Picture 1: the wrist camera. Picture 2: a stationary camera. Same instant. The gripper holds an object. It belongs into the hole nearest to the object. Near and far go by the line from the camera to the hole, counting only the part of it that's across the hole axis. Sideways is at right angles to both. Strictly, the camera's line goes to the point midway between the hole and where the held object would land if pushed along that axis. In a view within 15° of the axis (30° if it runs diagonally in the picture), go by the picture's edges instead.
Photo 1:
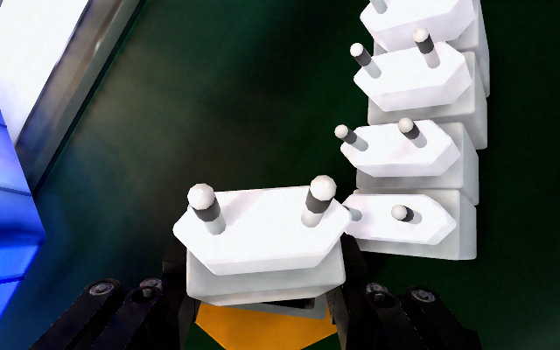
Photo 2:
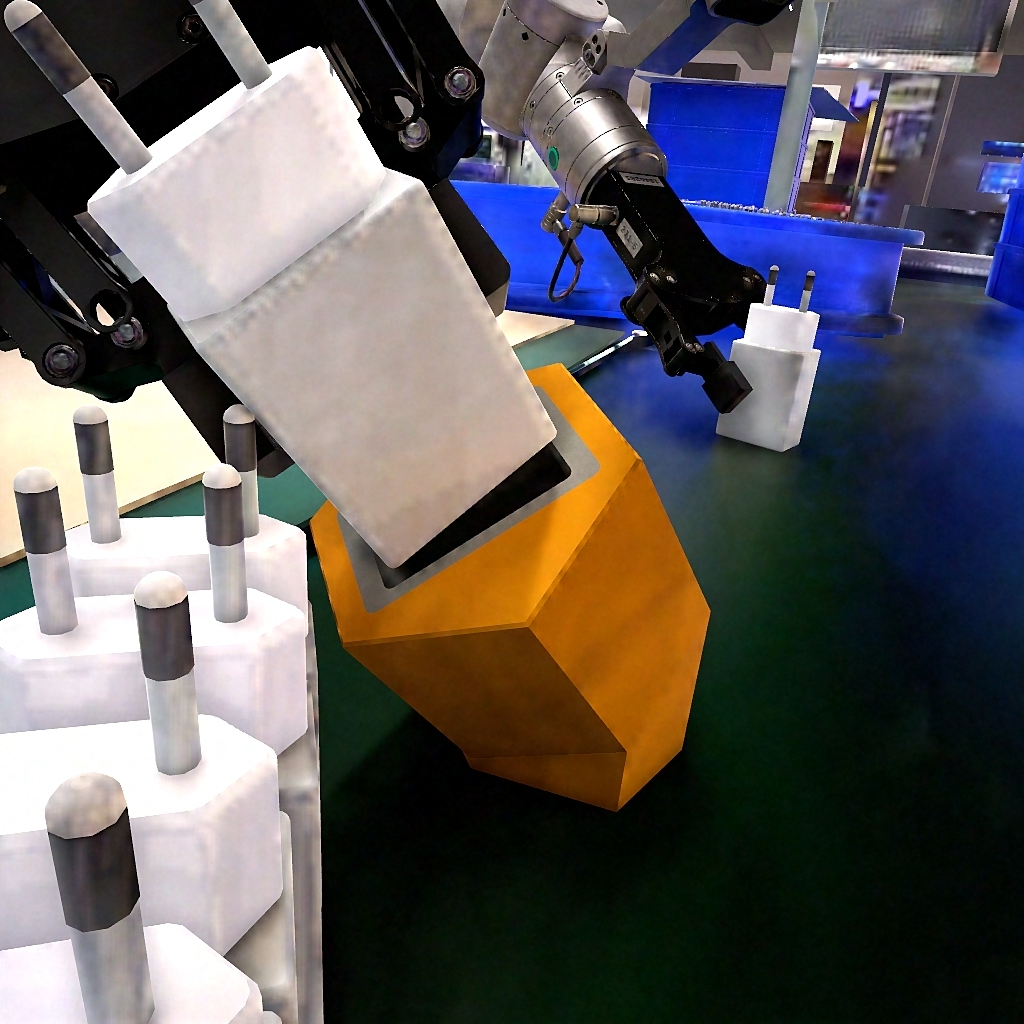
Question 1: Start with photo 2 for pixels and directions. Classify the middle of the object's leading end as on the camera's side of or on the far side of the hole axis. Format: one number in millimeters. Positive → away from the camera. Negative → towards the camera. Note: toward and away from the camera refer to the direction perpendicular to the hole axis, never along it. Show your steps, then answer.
Leading end at x=449, y=475, hole at x=458, y=492
Gap along the axis ≈ 4.2 mm
Pushed straight in, it lands at x=460, y=489
Its miss has a component of 1.6 px away from the camera
Scale that way ≈ 3.58 px/mm
Offset = 1.6 / 3.58 = 0.4 mm
So: 0.4

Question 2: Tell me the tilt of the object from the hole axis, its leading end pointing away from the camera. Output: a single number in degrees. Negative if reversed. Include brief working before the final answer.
Leading end at x=449, y=475
50 mm back along its center line: x=281, y=236
If it were straight, that would be at x=280, y=243
The difference has a component of 5.8 px away from the camera
At about 2.76 px/mm, that's 5.8 / 2.76 = 2.1 mm
Its back end leans asin(2.1 / 50) = 2° that way, so its leading end points towards the camera
So: -2

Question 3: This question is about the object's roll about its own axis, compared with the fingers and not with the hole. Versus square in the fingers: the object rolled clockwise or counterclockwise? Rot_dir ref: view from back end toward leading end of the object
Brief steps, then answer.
Across its leading end, its midline runs from x=368, y=540 to x=527, y=411
Square in the fingers, that would run from x=365, y=535 to x=532, y=415
So it's rolled about 6° counterclockwise
So: counterclockwise

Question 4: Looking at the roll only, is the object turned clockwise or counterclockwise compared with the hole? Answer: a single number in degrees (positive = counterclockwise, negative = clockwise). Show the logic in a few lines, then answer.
Across its leading end, its midline runs from x=368, y=540 to x=527, y=411
Matched to the hole, that would run from x=362, y=529 to x=537, y=420
So it's rolled about 12° counterclockwise
So: 12

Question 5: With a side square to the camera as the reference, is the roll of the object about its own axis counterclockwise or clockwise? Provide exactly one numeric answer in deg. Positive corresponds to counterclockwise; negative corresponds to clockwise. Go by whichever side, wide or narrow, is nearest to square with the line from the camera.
7
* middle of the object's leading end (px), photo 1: x=265, y=269
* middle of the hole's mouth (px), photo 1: x=266, y=269
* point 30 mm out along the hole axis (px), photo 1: x=267, y=252
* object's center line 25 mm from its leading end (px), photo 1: x=264, y=257
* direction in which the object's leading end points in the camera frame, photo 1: [-0.03, 0.38, 0.92]
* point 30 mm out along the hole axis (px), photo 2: x=372, y=374
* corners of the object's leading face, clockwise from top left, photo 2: x=346, y=511, x=497, y=390, x=561, y=435, x=394, y=573
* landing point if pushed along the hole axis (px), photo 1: x=265, y=271

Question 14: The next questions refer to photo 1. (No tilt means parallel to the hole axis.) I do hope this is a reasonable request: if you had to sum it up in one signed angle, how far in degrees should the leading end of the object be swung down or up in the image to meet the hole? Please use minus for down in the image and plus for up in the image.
-2°

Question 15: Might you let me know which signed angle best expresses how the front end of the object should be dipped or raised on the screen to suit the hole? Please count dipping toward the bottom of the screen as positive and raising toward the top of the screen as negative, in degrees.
+2°

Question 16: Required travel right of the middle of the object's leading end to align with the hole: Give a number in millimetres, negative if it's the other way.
0.5
